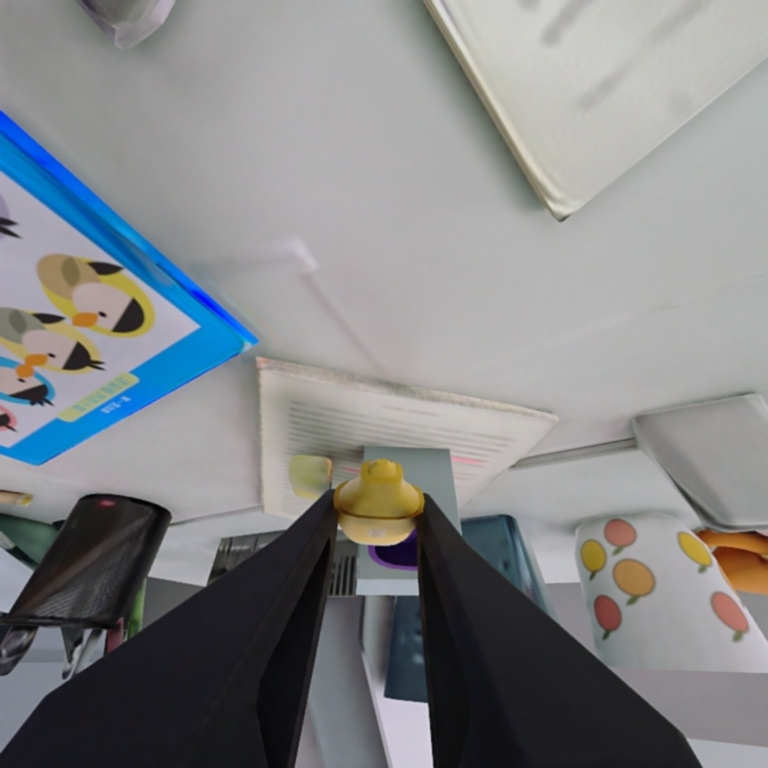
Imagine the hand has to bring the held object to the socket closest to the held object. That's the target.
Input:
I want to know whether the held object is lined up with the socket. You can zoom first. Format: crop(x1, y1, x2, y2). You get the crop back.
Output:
crop(240, 340, 510, 610)
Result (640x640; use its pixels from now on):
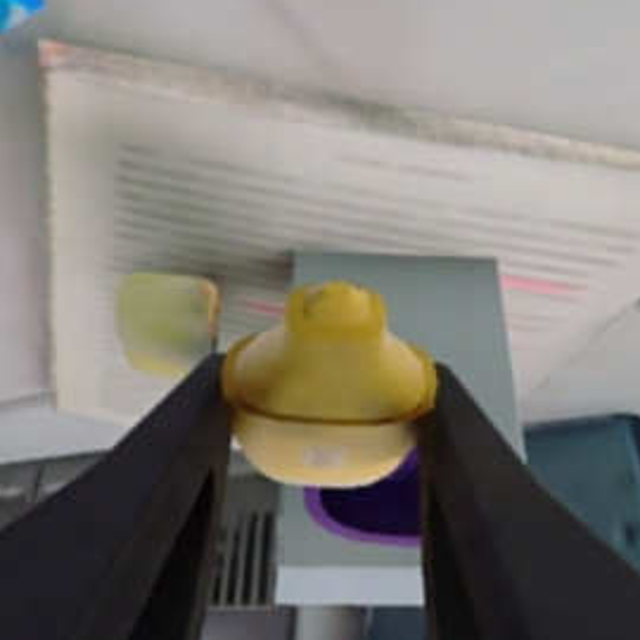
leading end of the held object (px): (321, 453)
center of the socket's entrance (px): (400, 487)
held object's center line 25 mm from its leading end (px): (323, 434)
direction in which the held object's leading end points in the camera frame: [-0.03, 0.52, 0.86]
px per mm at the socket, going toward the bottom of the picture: 5.4
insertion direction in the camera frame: [-0.08, 0.62, 0.78]
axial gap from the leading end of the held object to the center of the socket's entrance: 9 mm
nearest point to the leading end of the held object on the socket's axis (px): (407, 475)
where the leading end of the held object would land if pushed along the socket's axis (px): (319, 466)
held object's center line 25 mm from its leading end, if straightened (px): (331, 412)

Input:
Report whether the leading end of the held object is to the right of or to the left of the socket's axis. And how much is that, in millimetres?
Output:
16 mm left

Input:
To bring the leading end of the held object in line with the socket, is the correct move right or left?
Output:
right

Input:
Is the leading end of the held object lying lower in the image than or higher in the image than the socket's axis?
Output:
higher

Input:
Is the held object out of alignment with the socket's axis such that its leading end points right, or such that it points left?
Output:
right

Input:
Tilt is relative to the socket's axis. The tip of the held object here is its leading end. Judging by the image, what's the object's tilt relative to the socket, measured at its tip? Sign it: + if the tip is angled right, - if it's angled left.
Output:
3°

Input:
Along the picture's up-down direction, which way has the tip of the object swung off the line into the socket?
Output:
Upward

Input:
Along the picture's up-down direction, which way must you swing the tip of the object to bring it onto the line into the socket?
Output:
Downward
